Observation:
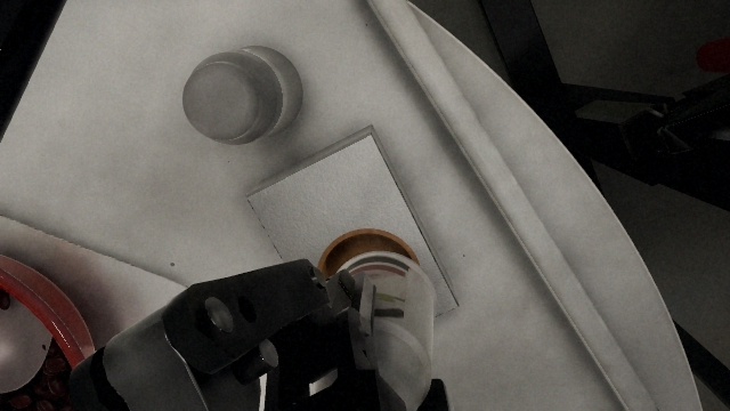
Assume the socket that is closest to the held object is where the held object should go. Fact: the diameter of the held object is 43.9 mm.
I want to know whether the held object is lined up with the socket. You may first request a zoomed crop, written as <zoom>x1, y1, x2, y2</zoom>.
<zoom>280, 150, 490, 360</zoom>
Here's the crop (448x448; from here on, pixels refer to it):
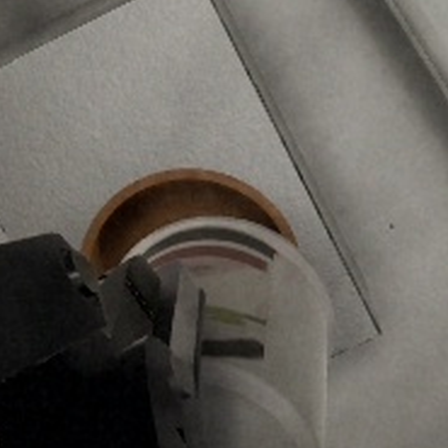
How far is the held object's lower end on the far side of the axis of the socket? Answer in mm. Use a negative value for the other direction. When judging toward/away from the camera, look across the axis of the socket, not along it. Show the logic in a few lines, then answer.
Leading end at (218, 321), socket at (189, 276)
Gap along the axis ≈ 35.0 mm
Pushed straight in, it lands at (218, 255)
Its miss has a component of 22.2 px to the near side
Scale that way ≈ 4.29 px/mm
Offset = 22.2 / 4.29 = 5.2 mm
So: -5.2
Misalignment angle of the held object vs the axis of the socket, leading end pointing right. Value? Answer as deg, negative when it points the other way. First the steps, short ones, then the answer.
Leading end at (218, 321)
30 mm back along its center line: (204, 404)
If it were straight, that would be at (218, 397)
The difference has a component of 14.2 px left
At about 6.03 px/mm, that's 14.2 / 6.03 = 2.4 mm
Its rear end leans asin(2.4 / 30) = 5° that way, so its leading end points right
So: 5
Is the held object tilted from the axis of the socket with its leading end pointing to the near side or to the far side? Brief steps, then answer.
If it were straight, the held object would be seen about 24° from end-on
It's seen about 27° from end-on
Its rear end leans 27 - 24 = 3° to the far side, so its leading end points to the near side
So: near side
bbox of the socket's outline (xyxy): [88, 179, 290, 369]
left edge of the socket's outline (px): (88, 273)
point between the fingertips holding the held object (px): (213, 417)
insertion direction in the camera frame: [0.03, -0.25, 0.97]
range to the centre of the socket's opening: 26.2 cm
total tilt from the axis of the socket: 5 degrees
